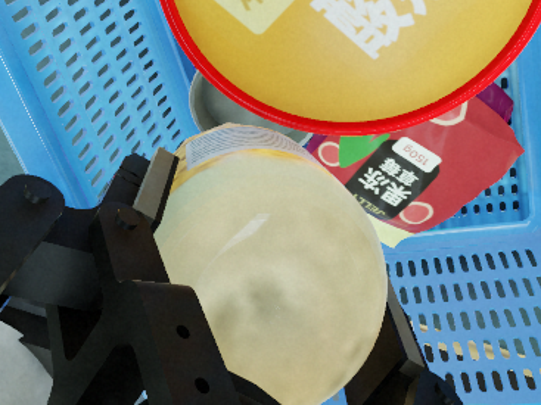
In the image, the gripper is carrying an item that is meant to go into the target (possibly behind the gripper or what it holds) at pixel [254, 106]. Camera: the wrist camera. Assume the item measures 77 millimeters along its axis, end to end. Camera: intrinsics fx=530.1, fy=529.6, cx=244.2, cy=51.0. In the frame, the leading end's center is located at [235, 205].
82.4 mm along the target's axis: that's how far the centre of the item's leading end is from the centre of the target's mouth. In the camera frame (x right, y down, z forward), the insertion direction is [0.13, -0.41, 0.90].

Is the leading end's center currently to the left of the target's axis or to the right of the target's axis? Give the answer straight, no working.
right
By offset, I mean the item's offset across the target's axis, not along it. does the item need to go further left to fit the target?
yes
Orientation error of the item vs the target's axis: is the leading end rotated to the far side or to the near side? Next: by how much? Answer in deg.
far side, 24.8°
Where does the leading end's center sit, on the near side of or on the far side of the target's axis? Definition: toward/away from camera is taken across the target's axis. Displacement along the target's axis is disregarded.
near side
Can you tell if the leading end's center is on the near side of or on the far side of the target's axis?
near side
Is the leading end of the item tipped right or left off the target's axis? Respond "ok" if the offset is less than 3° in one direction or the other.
left
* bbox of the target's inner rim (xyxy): [193, 49, 316, 157]
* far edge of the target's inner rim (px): [243, 155]
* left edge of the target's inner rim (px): [193, 92]
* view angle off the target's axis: 31.0°
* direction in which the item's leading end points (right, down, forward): [-0.12, -0.04, 0.99]
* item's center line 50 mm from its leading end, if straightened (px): [210, 320]
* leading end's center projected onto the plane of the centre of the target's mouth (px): [258, 98]
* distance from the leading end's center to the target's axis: 5.2 mm
